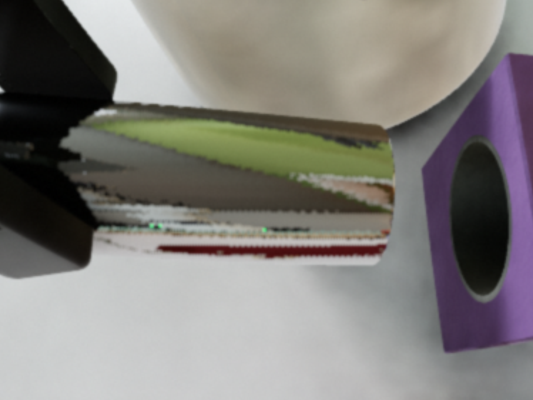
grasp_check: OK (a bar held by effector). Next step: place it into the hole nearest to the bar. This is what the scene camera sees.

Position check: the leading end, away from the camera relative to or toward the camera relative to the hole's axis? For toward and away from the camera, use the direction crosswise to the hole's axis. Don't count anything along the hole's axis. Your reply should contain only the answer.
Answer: Away
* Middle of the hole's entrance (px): (476, 218)
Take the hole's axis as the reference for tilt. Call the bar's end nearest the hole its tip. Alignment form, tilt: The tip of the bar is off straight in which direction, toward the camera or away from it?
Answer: The tip is off straight by 6° away from the camera.
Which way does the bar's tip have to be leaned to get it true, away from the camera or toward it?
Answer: Toward
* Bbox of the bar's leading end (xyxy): [355, 124, 395, 265]
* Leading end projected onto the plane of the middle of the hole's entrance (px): (470, 193)
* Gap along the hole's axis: 20.9 mm
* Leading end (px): (373, 194)
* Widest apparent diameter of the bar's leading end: 141 px
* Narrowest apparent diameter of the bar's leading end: 40 px
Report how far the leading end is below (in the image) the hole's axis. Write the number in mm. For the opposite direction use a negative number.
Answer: -5.4
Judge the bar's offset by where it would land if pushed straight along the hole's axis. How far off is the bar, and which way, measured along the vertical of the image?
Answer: 5.4 mm toward the top
